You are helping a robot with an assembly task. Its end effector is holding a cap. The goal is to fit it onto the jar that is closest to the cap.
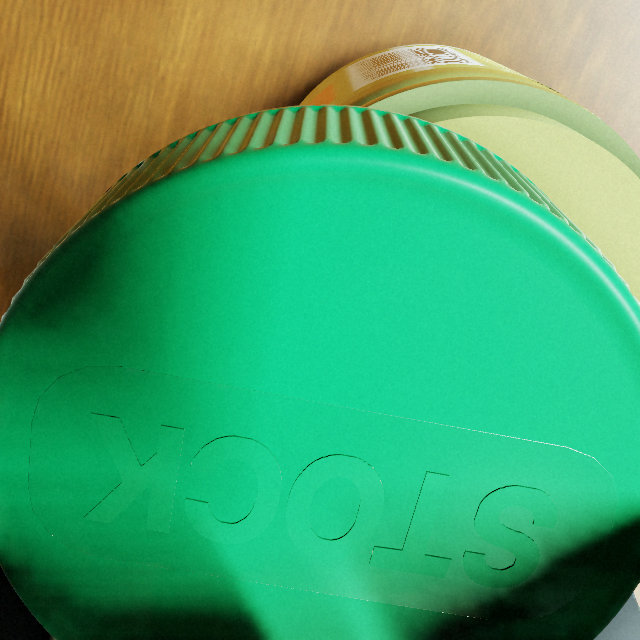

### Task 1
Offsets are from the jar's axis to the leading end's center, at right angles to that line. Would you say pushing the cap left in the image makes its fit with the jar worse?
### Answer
Yes
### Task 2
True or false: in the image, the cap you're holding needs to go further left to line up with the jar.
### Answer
False
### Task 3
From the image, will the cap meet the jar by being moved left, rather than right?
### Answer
No
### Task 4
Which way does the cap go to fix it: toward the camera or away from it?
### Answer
Away from the camera, 6 mm.
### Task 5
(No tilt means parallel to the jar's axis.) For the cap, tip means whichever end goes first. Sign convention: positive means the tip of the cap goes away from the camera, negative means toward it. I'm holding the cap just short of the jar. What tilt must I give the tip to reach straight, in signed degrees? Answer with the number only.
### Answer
-2
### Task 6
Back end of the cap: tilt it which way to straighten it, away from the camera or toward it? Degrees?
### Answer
Away from the camera, 2°
